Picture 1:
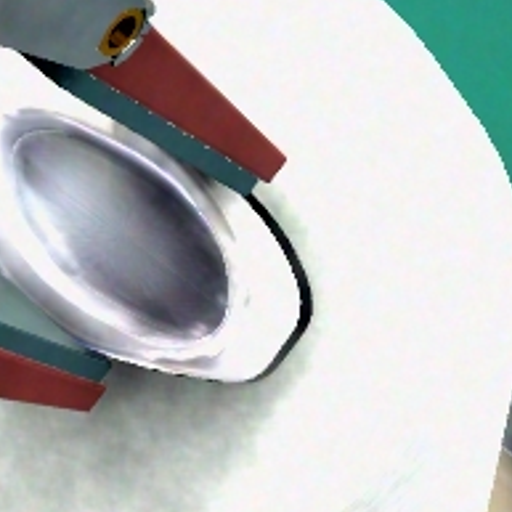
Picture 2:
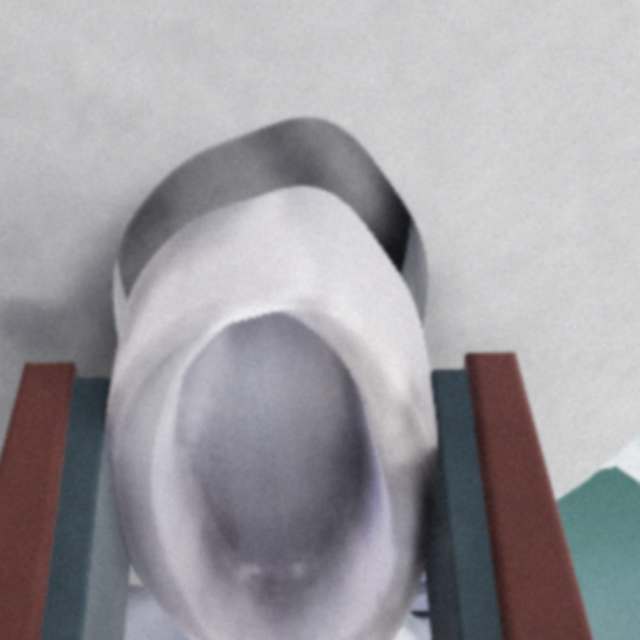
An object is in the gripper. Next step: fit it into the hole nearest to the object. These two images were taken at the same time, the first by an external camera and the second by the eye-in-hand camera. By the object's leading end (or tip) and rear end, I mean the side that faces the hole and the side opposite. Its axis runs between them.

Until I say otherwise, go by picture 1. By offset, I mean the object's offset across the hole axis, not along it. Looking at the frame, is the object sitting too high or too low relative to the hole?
Too low
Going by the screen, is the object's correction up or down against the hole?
The correction is up on the screen.
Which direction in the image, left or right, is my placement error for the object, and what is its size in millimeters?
Right, 1 mm
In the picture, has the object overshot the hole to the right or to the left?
It has overshot to the right.
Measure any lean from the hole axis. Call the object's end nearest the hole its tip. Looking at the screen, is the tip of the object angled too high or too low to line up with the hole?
Too high
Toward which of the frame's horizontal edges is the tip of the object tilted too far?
Toward the top edge
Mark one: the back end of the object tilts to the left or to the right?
left
